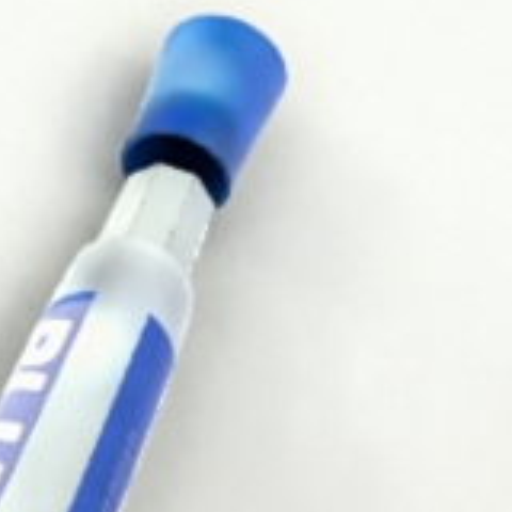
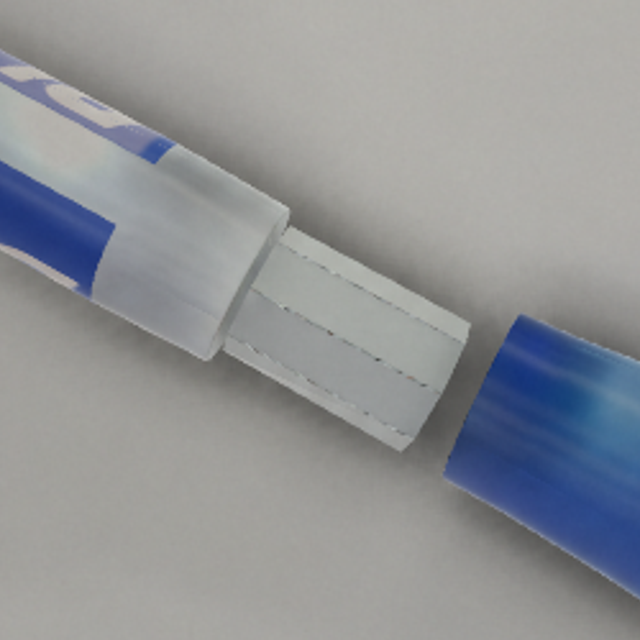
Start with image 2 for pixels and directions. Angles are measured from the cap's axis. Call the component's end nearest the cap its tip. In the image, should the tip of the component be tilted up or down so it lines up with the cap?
up
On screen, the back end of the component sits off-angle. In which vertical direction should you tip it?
Down
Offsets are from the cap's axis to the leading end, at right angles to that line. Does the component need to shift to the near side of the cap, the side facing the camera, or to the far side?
near
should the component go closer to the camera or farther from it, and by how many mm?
closer to the camera, 1.8 mm
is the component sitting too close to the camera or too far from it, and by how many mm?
too far from the camera, 1.8 mm
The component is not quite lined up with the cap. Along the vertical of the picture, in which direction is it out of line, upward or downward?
Downward
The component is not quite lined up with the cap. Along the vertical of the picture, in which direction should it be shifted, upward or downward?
Upward
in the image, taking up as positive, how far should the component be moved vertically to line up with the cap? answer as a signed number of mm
+1.2 mm
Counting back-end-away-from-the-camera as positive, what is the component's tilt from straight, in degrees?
-10.7 degrees
